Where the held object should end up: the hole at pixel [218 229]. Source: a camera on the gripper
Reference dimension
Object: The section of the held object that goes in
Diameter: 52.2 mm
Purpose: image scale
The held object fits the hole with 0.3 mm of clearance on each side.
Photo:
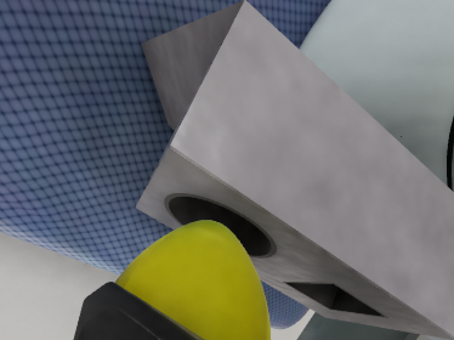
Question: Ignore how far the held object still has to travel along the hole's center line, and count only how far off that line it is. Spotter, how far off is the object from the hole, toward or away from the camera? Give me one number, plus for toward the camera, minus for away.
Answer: +33.0 mm
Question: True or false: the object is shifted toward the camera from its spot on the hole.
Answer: True
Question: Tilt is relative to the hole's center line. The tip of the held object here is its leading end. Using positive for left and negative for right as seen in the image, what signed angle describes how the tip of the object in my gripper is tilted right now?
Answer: 9°
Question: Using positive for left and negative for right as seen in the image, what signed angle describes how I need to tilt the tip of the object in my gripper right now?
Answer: -9°
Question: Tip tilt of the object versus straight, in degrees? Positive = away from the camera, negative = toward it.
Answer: +10°
